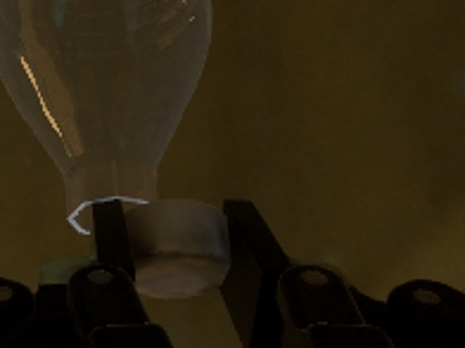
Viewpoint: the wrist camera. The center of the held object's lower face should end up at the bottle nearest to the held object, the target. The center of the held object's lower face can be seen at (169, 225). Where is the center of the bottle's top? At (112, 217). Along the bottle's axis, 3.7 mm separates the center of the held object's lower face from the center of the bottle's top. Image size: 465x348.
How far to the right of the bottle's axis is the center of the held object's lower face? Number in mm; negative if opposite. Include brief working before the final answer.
Leading end at (169, 225), bottle at (112, 217)
Gap along the axis ≈ 3.7 mm
Pushed straight on, it lands at (168, 212)
Its miss has a component of 55.8 px right
Scale that way ≈ 4.04 px/mm
Offset = 55.8 / 4.04 = 13.8 mm
Answer: 13.8
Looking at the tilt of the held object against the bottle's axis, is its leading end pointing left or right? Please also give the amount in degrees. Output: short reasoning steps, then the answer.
Leading end at (169, 225)
10 mm back along its center line: (172, 262)
If it were straight, that would be at (173, 263)
The difference has a component of 1.2 px left
At about 4.21 px/mm, that's 1.2 / 4.21 = 0.3 mm
Its rear end leans asin(0.3 / 10) = 2° that way, so its leading end points right
Answer: right, 2°
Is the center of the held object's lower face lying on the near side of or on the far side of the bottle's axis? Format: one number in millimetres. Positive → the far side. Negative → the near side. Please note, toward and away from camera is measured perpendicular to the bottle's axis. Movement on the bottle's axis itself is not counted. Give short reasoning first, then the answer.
Leading end at (169, 225), bottle at (112, 217)
Gap along the axis ≈ 3.7 mm
Pushed straight on, it lands at (168, 212)
Its miss has a component of 0.3 px to the near side
Scale that way ≈ 1.76 px/mm
Offset = 0.3 / 1.76 = 0.2 mm
Answer: -0.2
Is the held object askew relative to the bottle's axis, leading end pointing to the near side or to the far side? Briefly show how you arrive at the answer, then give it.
If it were straight, the held object would be seen about 65° from end-on
It's seen about 62° from end-on
Its rear end leans 65 - 62 = 3° to the near side, so its leading end points to the far side
Answer: far side
